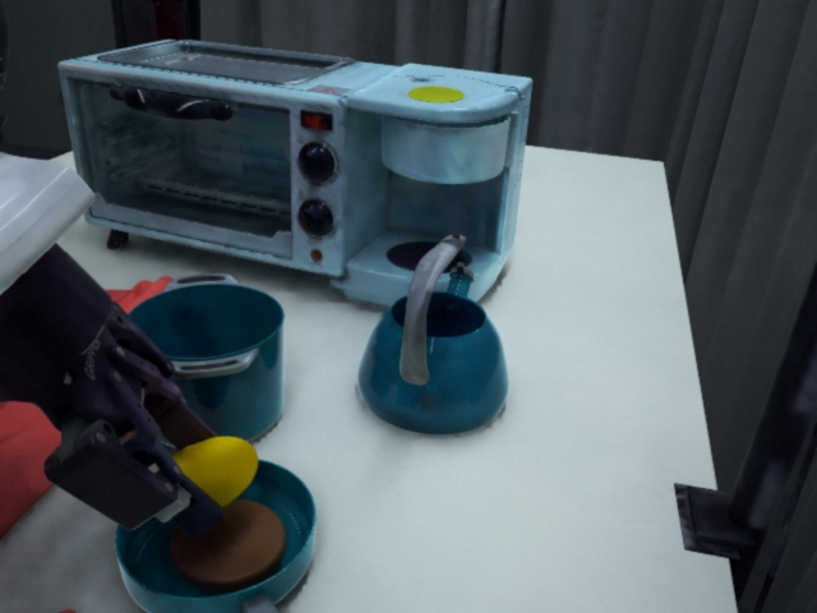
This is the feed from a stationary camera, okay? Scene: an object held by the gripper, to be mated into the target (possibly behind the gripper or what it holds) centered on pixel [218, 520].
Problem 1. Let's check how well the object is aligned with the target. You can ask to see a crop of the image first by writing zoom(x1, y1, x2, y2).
zoom(50, 253, 410, 613)
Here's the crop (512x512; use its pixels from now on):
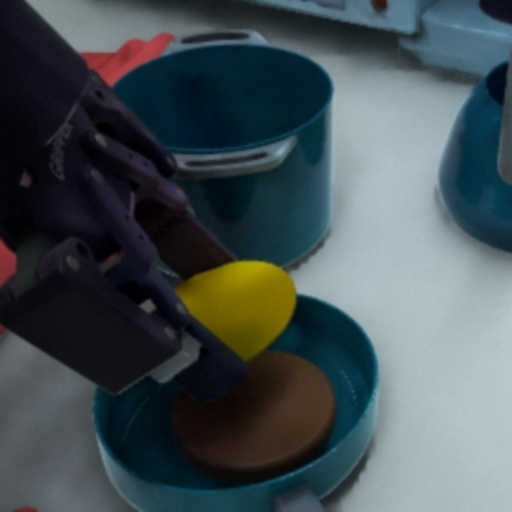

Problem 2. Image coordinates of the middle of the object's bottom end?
(218, 319)

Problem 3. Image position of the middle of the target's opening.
(240, 380)

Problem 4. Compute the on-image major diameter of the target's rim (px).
280 px

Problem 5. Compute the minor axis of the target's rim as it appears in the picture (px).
190 px

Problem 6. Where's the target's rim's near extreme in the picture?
(251, 487)

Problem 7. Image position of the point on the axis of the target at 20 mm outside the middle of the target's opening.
(236, 343)

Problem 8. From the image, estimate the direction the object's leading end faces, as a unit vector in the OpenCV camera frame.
[0.20, 0.83, 0.52]

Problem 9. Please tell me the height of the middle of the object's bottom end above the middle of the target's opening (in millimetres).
18 mm

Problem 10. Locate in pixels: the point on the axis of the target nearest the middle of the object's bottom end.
(236, 346)

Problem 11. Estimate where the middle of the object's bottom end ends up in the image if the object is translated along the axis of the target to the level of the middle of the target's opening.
(222, 352)

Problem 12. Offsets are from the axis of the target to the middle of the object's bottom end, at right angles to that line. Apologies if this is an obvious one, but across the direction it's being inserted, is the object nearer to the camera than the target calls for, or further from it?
further

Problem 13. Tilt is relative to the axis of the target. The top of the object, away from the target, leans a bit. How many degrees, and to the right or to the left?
15° to the left

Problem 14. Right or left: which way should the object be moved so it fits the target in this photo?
right

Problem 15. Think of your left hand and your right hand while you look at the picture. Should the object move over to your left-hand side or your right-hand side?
It should move over to the right-hand side.
